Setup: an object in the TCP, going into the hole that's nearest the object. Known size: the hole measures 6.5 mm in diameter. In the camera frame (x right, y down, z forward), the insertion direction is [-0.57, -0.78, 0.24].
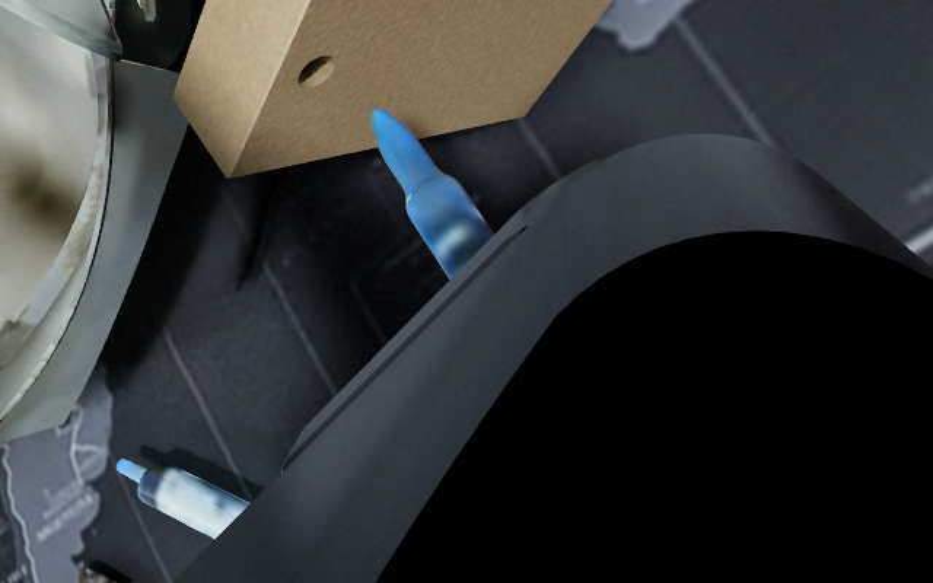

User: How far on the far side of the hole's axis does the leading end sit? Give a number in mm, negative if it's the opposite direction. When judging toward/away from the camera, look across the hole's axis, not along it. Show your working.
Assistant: Leading end at (374, 111), hole at (316, 72)
Gap along the axis ≈ 12.1 mm
Pushed straight in, it lands at (328, 49)
Its miss has a component of 11.0 px toward the camera
Scale that way ≈ 3.75 px/mm
Offset = 11.0 / 3.75 = 2.9 mm
Answer: -2.9
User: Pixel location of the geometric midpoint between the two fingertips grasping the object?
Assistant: (589, 401)
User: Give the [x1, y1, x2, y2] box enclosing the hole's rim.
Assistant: [297, 55, 335, 88]
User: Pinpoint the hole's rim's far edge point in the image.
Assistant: (324, 81)
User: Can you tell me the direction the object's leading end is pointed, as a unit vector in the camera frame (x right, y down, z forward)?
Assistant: [-0.57, -0.79, 0.23]
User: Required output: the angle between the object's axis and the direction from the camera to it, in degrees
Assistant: 63°
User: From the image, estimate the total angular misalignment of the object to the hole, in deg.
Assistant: 0°
